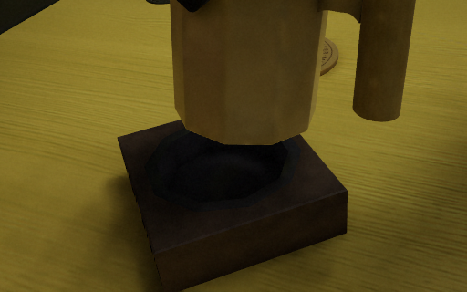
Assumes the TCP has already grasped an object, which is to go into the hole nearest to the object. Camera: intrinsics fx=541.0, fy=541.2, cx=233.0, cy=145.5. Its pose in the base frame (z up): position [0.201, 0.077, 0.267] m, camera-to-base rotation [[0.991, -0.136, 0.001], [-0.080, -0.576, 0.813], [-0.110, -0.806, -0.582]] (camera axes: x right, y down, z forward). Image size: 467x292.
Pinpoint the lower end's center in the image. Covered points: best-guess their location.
x=245, y=111
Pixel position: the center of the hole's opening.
x=222, y=158
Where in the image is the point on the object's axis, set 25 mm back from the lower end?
x=246, y=71
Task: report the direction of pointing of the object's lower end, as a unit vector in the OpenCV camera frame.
[-0.03, 0.85, 0.52]
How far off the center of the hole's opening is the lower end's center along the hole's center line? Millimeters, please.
34.6 mm
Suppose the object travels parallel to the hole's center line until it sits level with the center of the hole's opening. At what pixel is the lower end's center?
x=250, y=158
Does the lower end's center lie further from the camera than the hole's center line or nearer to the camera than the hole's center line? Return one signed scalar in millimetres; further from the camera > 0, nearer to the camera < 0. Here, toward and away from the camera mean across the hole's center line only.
-4.2
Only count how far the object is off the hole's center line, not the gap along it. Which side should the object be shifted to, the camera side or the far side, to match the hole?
The far side, 4.2 mm.
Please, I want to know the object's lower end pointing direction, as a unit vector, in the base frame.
[-0.14, -0.06, -0.99]
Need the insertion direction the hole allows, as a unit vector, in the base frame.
[0.00, 0.00, -1.00]
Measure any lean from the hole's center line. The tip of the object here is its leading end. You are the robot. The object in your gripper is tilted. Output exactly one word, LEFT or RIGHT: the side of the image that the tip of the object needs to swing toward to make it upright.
RIGHT
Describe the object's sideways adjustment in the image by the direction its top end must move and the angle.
Left, 8°
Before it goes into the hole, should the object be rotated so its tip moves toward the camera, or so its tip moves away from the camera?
It should be rotated so its tip moves away from the camera.
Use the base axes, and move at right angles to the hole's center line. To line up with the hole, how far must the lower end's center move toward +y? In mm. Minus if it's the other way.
+4.3
